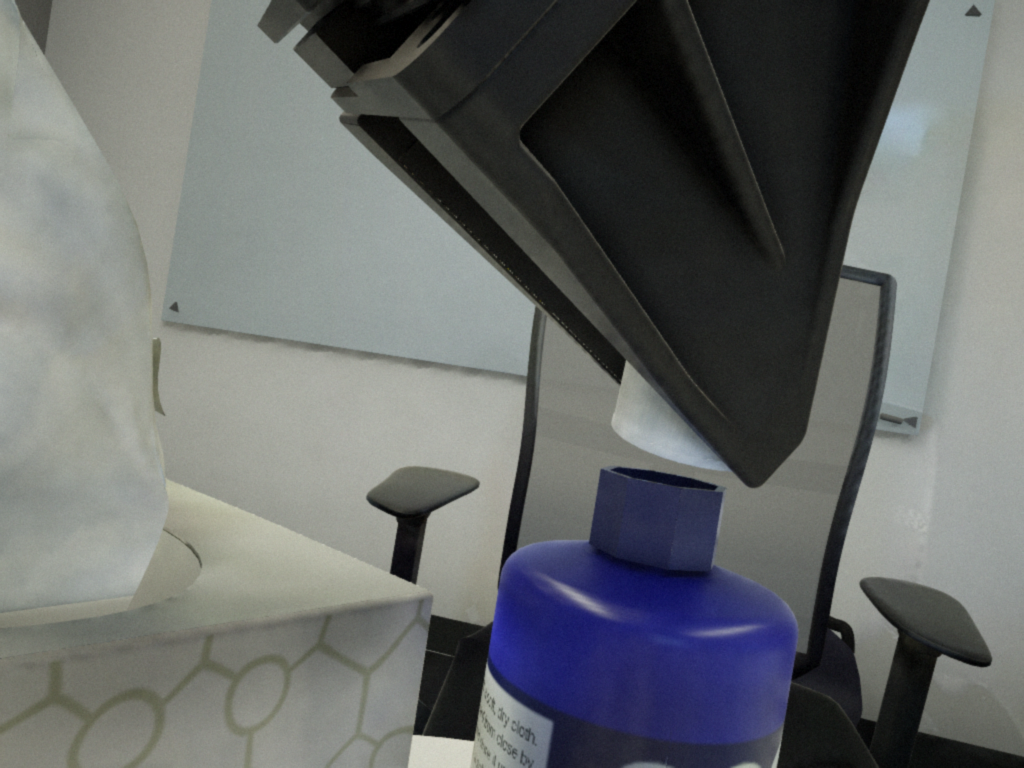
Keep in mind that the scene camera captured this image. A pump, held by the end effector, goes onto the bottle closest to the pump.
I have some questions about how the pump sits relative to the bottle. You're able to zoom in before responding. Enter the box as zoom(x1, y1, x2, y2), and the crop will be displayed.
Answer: zoom(530, 360, 790, 620)
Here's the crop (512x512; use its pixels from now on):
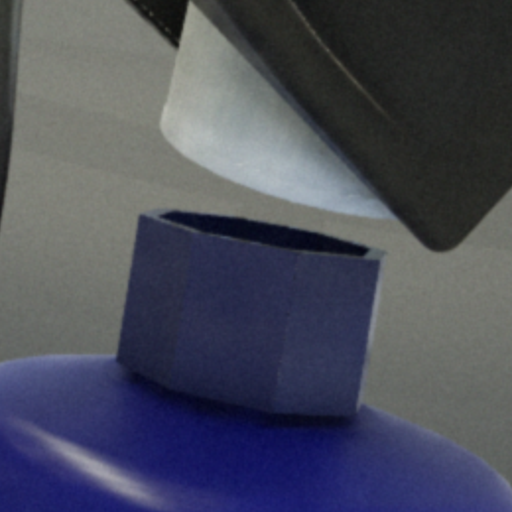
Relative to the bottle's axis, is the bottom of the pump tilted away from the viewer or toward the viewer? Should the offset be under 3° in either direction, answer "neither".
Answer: away
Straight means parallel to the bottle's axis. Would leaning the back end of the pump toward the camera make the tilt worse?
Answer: Yes
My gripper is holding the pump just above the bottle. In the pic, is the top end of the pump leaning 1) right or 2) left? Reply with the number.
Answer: 1
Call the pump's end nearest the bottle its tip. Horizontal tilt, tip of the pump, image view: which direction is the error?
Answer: Left
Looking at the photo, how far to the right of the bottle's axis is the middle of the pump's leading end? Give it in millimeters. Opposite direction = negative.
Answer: 3.3
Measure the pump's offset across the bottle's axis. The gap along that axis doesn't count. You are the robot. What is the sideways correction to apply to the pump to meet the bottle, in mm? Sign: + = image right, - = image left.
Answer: -3.3 mm
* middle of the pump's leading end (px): x=315, y=157
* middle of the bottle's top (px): x=263, y=232
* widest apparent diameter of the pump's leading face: 324 px
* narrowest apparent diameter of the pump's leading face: 90 px
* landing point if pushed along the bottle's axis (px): x=302, y=237
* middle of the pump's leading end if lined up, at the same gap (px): x=276, y=152
